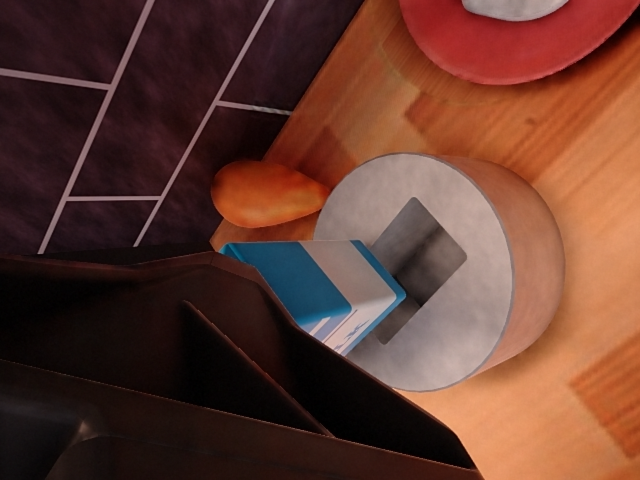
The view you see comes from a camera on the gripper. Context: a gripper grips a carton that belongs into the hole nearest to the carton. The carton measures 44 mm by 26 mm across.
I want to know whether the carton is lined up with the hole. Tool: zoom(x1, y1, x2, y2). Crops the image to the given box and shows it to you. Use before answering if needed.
zoom(200, 150, 530, 480)
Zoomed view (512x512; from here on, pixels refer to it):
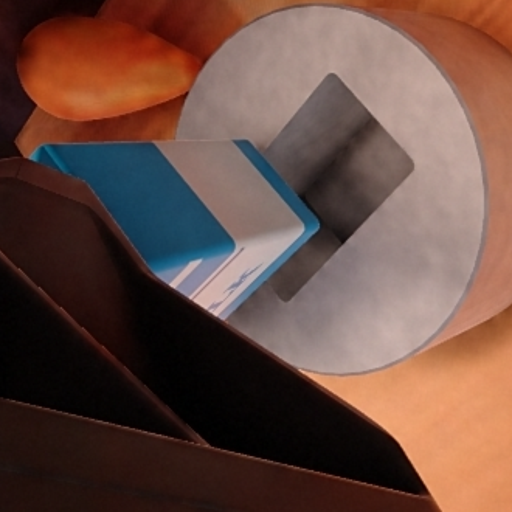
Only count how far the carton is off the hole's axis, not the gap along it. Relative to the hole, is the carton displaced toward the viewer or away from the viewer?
Away from the viewer
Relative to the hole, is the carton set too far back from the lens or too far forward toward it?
Too far back from the lens, 22.2 mm.
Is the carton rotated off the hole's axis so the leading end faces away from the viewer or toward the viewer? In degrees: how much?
away, 13 degrees
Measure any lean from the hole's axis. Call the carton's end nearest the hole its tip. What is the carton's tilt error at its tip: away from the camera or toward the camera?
The tip is off by 13° away from the camera.
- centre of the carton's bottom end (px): (219, 245)
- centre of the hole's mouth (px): (307, 190)
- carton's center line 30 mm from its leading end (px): (151, 262)
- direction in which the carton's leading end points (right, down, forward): [0.48, -0.01, 0.88]
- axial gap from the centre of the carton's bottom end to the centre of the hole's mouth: 5.9 mm
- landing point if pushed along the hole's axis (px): (236, 241)
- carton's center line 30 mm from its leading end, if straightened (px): (125, 266)
